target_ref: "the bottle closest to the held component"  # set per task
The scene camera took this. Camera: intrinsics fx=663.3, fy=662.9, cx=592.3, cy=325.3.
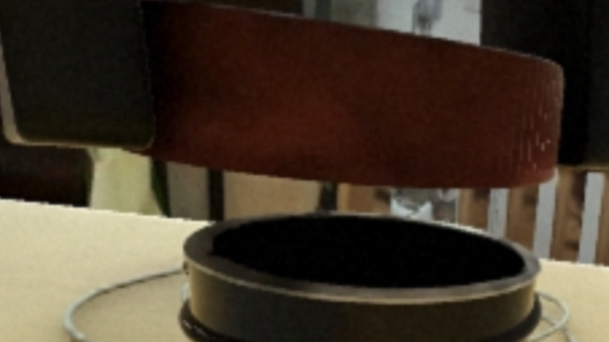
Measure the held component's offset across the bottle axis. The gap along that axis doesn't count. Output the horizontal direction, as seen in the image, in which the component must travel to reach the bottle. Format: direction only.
right
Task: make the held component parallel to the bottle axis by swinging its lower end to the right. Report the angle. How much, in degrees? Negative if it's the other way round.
0
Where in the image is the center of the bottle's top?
(376, 244)
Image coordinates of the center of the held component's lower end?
(351, 152)
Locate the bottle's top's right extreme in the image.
(538, 254)
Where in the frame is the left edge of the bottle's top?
(184, 233)
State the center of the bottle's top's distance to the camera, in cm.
7.4 cm
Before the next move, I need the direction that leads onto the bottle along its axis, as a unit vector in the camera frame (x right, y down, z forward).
[-0.13, 0.94, 0.32]
